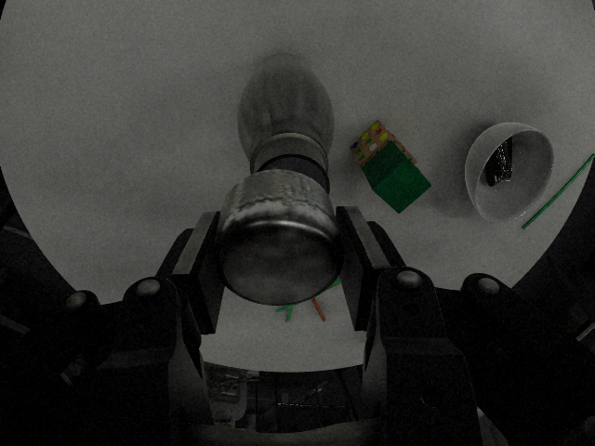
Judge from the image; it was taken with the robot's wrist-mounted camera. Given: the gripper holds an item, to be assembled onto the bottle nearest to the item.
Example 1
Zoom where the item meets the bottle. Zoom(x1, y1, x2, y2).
zoom(180, 100, 380, 300)
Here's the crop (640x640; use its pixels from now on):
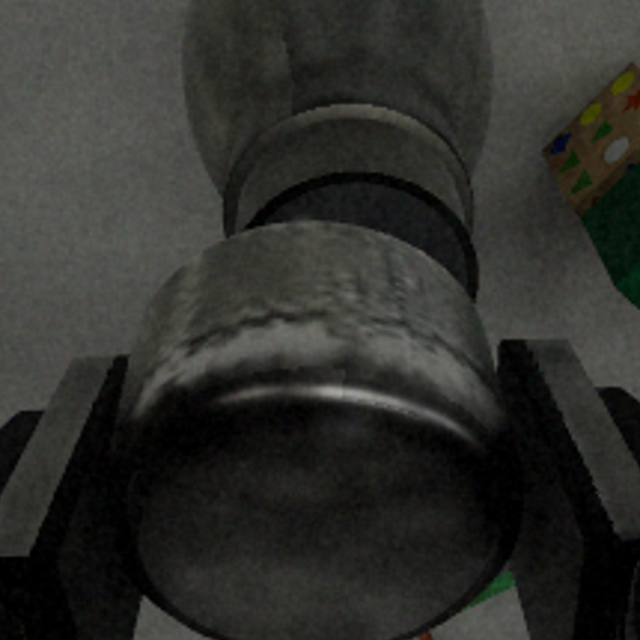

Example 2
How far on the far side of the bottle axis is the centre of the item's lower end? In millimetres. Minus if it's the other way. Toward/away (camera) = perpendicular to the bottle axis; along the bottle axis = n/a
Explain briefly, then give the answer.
Leading end at (310, 370), bottle at (354, 286)
Gap along the axis ≈ 18.6 mm
Pushed straight on, it lands at (309, 283)
Its miss has a component of 5.1 px toward the camera
Scale that way ≈ 6.72 px/mm
Offset = 5.1 / 6.72 = 0.8 mm
So: -0.8

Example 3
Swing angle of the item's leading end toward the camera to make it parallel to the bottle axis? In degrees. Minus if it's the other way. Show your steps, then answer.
Leading end at (310, 370)
20 mm back along its center line: (313, 501)
If it were straight, that would be at (312, 498)
The difference has a component of 2.8 px away from the camera
At about 7.58 px/mm, that's 2.8 / 7.58 = 0.4 mm
Its back end leans asin(0.4 / 20) = 1° that way, so its leading end points toward the camera
So: -1
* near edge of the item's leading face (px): (299, 213)
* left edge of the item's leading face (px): (136, 380)
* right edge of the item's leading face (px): (486, 362)
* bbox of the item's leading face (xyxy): [134, 214, 486, 495]
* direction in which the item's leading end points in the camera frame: [-0.07, -0.63, 0.77]
